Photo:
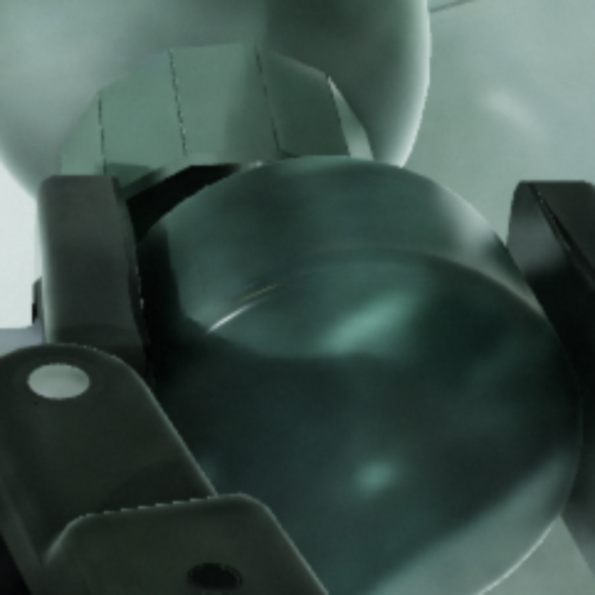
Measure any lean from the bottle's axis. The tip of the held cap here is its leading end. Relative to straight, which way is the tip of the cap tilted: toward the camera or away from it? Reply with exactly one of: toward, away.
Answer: away
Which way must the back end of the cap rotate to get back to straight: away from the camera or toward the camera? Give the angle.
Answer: Away from the camera, 11°
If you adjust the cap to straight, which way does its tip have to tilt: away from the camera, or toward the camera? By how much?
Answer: Toward the camera, 11 degrees
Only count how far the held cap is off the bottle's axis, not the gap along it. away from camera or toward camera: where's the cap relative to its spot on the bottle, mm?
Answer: toward camera, 2.5 mm
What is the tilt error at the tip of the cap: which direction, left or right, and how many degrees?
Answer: Left, 3°
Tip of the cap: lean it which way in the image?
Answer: Right
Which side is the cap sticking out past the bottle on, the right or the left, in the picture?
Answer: right
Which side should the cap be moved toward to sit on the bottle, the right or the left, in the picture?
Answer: left
